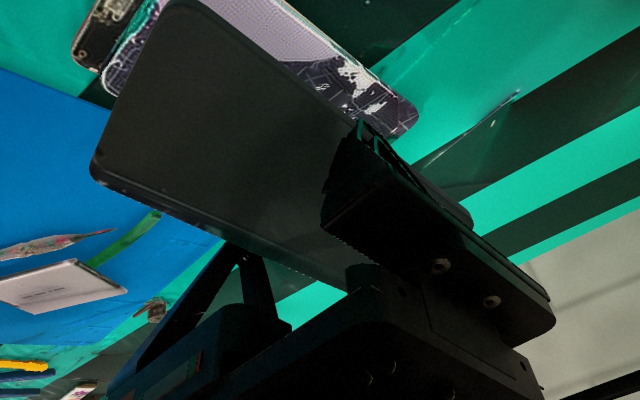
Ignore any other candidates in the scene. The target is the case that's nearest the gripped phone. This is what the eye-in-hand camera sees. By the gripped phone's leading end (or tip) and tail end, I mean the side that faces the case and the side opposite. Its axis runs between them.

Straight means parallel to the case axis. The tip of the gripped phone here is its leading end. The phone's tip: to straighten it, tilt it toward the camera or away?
Toward, by 10.7°.
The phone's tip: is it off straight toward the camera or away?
Away, by 10.7°.
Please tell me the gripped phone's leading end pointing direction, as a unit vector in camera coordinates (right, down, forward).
[-0.09, -0.72, 0.68]
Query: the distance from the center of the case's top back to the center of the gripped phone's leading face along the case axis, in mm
58.2 mm
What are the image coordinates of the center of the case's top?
(287, 105)
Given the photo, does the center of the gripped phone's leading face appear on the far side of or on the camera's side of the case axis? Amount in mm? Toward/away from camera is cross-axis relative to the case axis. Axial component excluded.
Camera's side, 9.1 mm
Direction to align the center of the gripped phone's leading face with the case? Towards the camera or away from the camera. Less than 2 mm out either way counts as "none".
Away
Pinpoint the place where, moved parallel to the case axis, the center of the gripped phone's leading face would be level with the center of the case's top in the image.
(279, 92)
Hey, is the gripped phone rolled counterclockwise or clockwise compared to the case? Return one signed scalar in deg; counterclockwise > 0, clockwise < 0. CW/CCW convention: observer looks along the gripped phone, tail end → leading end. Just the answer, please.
0.9
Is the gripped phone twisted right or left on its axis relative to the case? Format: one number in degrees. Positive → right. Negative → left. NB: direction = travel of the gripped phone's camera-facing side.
-0.9
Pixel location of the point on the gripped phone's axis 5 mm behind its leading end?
(305, 199)
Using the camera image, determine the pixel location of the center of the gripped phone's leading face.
(305, 190)
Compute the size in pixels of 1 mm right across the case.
2.0
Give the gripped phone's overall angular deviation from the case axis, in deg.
12.6°
